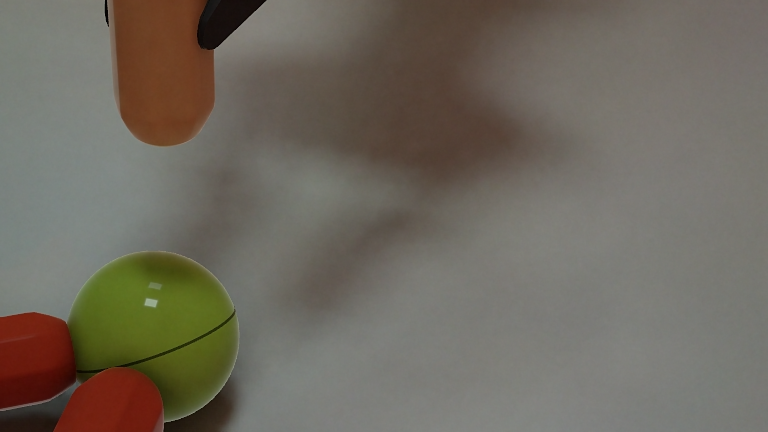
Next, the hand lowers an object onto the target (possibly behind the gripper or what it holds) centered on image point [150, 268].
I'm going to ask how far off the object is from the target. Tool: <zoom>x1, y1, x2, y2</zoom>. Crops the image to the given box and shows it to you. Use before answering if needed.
<zoom>30, 80, 350, 400</zoom>
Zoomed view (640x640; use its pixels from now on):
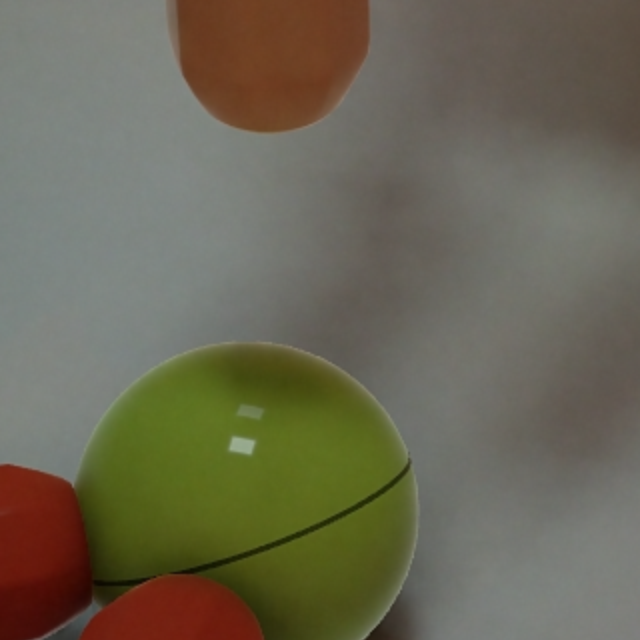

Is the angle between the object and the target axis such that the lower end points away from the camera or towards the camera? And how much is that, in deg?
1° towards

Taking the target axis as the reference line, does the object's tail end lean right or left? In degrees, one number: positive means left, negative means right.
1

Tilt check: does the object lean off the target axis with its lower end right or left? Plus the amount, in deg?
1° right

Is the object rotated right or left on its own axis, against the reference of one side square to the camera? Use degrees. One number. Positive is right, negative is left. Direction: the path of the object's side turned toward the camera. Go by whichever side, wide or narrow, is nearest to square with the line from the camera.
11
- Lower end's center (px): (283, 332)
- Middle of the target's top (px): (241, 376)
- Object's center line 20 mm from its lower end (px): (275, 158)
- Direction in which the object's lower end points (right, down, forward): [-0.03, 0.82, 0.57]
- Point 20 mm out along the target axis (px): (236, 207)
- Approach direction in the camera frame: [-0.05, 0.81, 0.58]
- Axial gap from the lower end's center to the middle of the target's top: 5 mm
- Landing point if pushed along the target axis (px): (284, 373)
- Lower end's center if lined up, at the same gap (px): (240, 334)
